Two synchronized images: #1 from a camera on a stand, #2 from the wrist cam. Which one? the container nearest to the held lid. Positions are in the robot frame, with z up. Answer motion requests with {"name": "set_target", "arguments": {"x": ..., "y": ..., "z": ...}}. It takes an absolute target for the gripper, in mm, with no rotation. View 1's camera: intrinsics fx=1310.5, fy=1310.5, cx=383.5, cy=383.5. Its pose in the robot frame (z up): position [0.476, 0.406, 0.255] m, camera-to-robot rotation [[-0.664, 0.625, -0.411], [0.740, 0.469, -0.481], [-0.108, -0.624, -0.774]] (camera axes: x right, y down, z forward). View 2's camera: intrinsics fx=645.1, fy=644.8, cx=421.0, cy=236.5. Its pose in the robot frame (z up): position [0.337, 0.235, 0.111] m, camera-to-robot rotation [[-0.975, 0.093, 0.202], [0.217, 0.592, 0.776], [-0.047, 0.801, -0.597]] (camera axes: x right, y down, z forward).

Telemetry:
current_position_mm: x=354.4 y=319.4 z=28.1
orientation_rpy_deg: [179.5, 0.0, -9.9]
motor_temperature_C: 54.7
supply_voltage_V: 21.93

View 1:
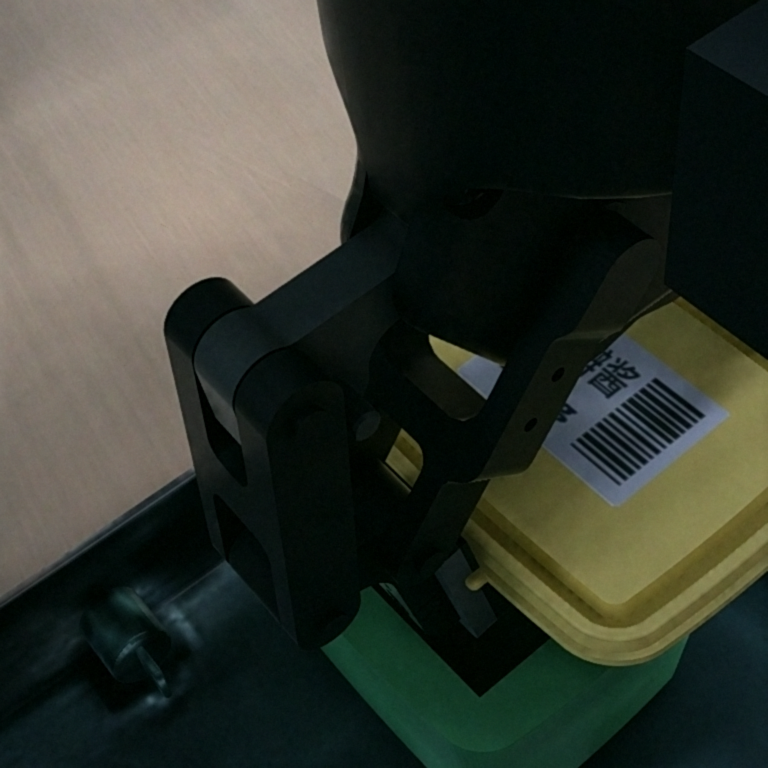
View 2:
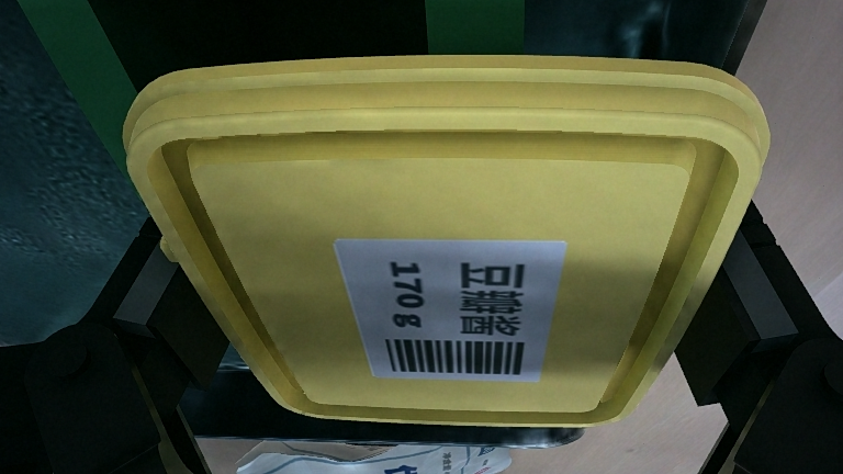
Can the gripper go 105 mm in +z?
{"name": "set_target", "arguments": {"x": 354.4, "y": 319.4, "z": 133.1}}
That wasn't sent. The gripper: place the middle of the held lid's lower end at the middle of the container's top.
{"name": "set_target", "arguments": {"x": 373.9, "y": 307.0, "z": 7.9}}
